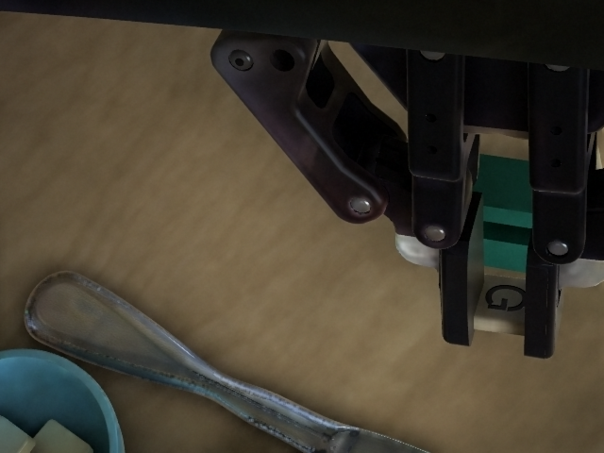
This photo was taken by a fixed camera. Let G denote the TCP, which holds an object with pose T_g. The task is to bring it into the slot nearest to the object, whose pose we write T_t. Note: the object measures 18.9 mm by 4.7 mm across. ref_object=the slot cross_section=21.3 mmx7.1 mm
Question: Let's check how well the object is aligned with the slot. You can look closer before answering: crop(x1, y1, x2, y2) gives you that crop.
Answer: crop(394, 150, 604, 360)
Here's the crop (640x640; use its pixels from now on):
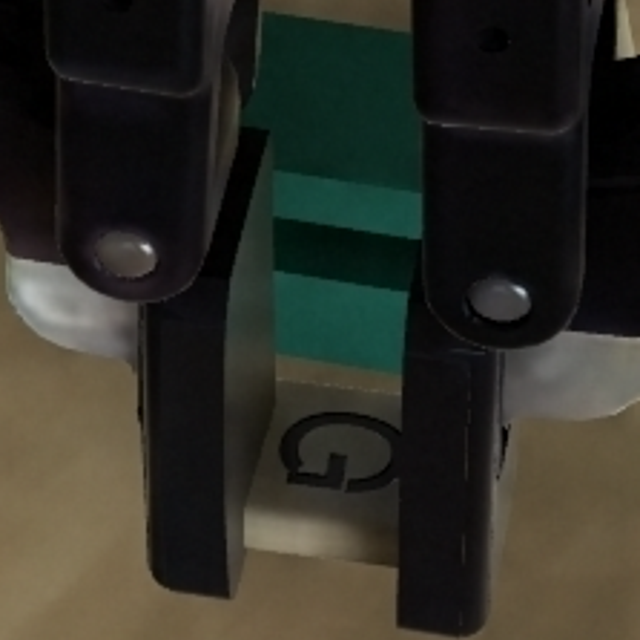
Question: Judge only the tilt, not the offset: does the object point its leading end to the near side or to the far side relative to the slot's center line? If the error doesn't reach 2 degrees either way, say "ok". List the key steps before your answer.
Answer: If it were straight, the object would be seen about 45° from end-on
It's seen about 41° from end-on
Its rear end leans 45 - 41 = 4° to the near side, so its leading end points to the far side
Answer: Far side
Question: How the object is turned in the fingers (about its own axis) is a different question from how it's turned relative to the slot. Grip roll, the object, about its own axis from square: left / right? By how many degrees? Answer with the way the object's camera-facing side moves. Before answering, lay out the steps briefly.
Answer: Across its leading end, its midline runs from (256, 390) to (462, 416)
Square in the fingers, that would run from (256, 390) to (462, 415)
So it's rolled about 0°
Answer: 0 degrees
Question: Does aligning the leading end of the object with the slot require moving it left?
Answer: Yes
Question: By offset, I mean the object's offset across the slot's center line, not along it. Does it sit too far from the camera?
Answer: No.
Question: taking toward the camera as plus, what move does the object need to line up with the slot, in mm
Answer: -6.7 mm
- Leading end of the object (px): (358, 403)
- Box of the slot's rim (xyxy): [253, 214, 477, 302]
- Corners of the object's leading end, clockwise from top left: (256, 370), (464, 396), (461, 435), (255, 409)
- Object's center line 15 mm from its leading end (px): (334, 513)
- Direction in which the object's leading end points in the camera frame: [0.27, -0.61, 0.74]
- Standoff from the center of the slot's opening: 26.3 mm
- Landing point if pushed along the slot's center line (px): (399, 213)
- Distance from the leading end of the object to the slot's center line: 7.1 mm
